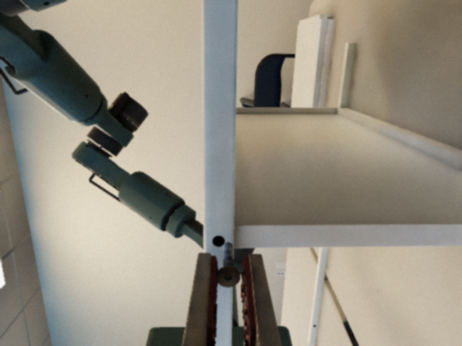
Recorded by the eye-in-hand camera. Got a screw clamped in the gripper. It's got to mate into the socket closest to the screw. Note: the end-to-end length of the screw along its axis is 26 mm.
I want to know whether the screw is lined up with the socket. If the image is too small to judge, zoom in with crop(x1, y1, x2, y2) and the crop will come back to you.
crop(190, 180, 290, 280)
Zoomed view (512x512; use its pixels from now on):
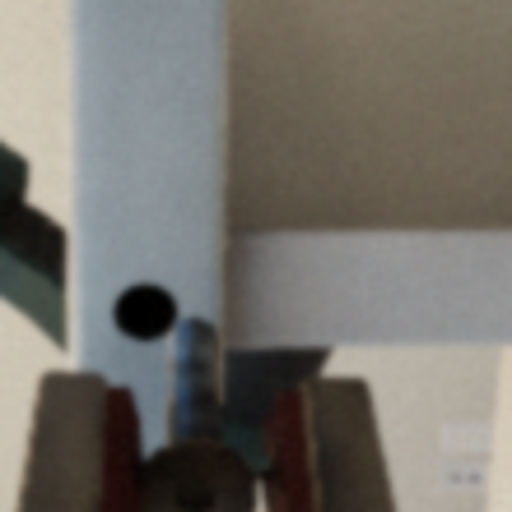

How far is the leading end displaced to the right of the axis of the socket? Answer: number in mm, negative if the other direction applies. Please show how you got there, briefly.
Leading end at (192, 336), socket at (145, 312)
Gap along the axis ≈ 8.1 mm
Pushed straight in, it lands at (191, 296)
Its miss has a component of 45.7 px to the right
Scale that way ≈ 10.13 px/mm
Offset = 45.7 / 10.13 = 4.5 mm
Final answer: 4.5

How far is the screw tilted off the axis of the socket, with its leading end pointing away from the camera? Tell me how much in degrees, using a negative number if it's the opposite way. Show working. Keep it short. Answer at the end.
If it were straight, the screw would be seen about 29° from end-on
It's seen about 30° from end-on
Its rear end leans 30 - 29 = 1° further from the camera, so its leading end points nearer to the camera
Final answer: -1

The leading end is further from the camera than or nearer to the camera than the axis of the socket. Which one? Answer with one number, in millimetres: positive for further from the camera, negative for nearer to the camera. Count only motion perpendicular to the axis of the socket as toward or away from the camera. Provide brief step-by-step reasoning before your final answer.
Leading end at (192, 336), socket at (145, 312)
Gap along the axis ≈ 8.1 mm
Pushed straight in, it lands at (191, 296)
Its miss has a component of 15.3 px nearer to the camera
Scale that way ≈ 9.02 px/mm
Offset = 15.3 / 9.02 = 1.7 mm
Final answer: -1.7

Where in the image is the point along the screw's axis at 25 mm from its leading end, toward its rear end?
(195, 492)

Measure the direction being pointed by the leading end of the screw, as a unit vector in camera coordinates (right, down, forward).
[-0.02, -0.32, 0.95]

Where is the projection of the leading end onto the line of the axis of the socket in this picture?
(145, 352)
